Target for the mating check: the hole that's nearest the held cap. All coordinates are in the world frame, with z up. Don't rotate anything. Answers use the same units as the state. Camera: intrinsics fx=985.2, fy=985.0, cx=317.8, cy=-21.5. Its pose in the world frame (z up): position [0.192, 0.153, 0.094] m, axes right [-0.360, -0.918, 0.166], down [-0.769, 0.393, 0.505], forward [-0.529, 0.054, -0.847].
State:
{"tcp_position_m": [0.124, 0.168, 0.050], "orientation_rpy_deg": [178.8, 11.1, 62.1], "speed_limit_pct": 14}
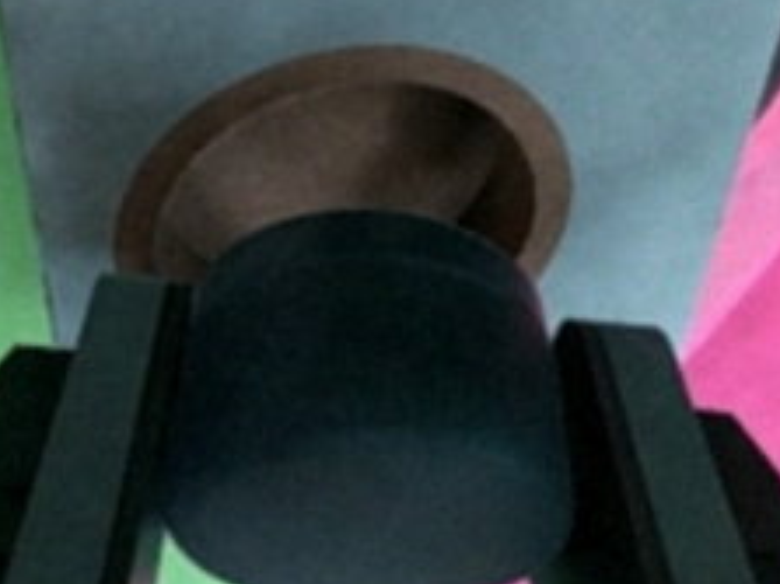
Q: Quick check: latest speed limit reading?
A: 14%
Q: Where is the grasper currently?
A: [0.124, 0.168, 0.050]
